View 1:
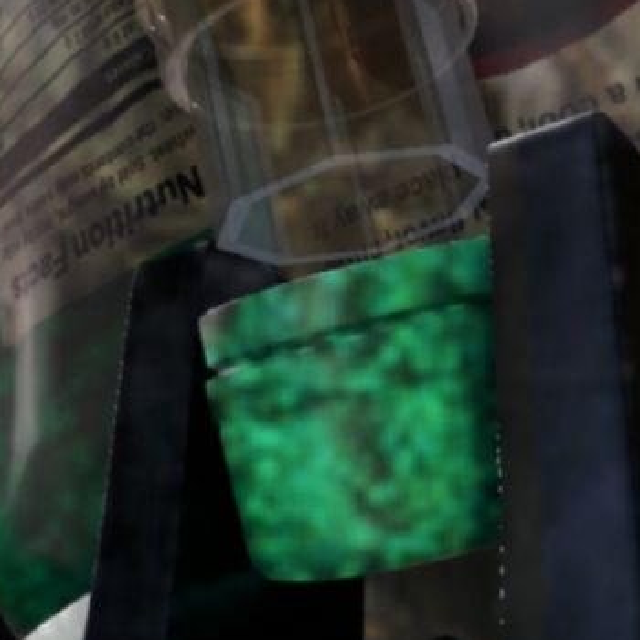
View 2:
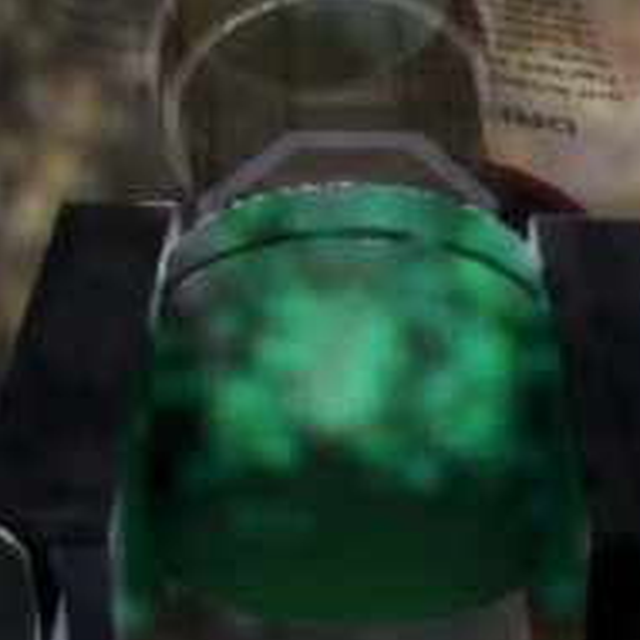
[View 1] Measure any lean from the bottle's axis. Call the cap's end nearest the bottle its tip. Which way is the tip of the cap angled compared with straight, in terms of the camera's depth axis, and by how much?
Toward the camera, 12.4°
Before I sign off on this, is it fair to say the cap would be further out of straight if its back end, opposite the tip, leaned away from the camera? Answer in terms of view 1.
Yes
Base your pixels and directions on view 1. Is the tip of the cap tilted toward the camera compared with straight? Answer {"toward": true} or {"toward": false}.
{"toward": true}
